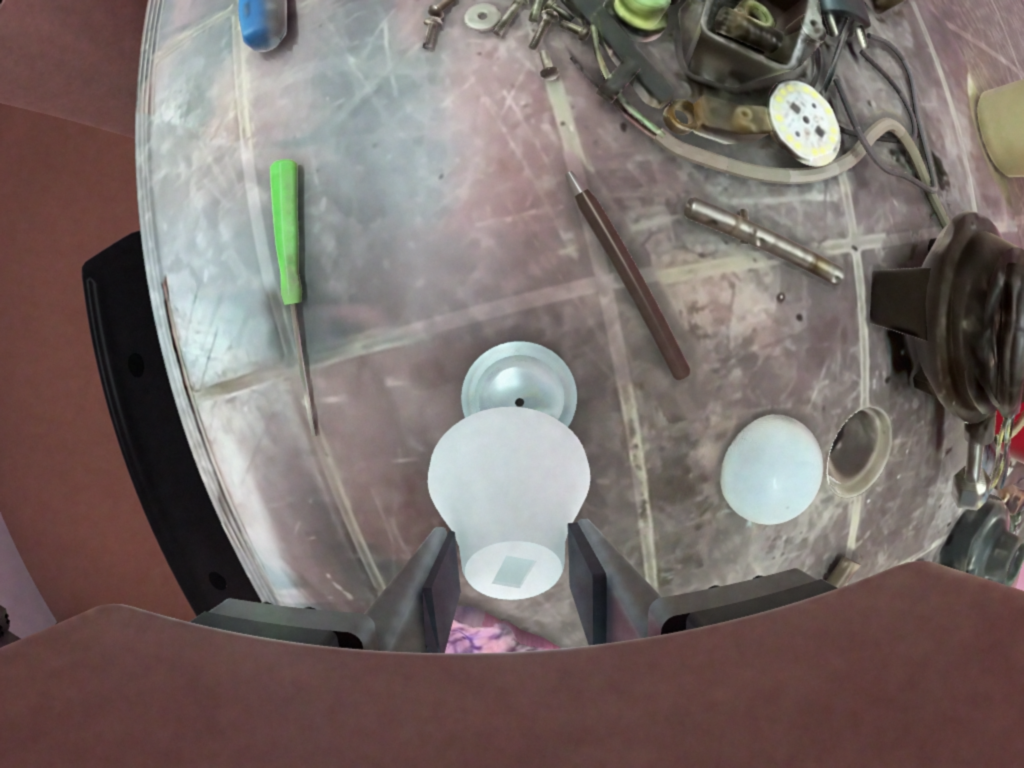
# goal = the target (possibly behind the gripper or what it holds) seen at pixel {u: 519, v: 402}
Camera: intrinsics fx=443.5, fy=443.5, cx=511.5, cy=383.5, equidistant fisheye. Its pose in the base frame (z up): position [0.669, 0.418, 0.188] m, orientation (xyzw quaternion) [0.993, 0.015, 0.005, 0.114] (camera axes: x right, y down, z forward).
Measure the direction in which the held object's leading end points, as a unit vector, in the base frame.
[-0.04, 0.25, -0.97]

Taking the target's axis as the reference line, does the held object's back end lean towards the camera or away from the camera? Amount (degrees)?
15 degrees away

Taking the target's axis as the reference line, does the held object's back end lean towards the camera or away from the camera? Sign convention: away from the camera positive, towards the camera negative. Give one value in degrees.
15

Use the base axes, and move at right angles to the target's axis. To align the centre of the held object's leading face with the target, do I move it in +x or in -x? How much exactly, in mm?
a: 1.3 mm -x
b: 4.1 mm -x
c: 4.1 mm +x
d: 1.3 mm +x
c

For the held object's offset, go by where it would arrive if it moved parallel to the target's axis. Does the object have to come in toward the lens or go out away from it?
in

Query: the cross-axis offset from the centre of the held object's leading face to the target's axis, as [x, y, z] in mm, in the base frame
[4.1, 18.3, 0.0]

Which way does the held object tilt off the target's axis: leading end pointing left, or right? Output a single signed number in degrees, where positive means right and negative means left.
-1

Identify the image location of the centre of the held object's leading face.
(508, 472)

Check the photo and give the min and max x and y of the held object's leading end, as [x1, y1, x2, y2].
[431, 405, 585, 526]

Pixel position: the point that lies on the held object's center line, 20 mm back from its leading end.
(510, 509)

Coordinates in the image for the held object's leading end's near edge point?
(505, 405)

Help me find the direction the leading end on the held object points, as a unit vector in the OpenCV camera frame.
[-0.04, -0.46, 0.89]

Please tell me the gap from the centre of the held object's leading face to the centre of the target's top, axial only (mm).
30.9

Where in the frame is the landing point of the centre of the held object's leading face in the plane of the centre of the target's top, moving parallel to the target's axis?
(508, 442)

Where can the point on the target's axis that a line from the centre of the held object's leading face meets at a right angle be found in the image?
(521, 425)
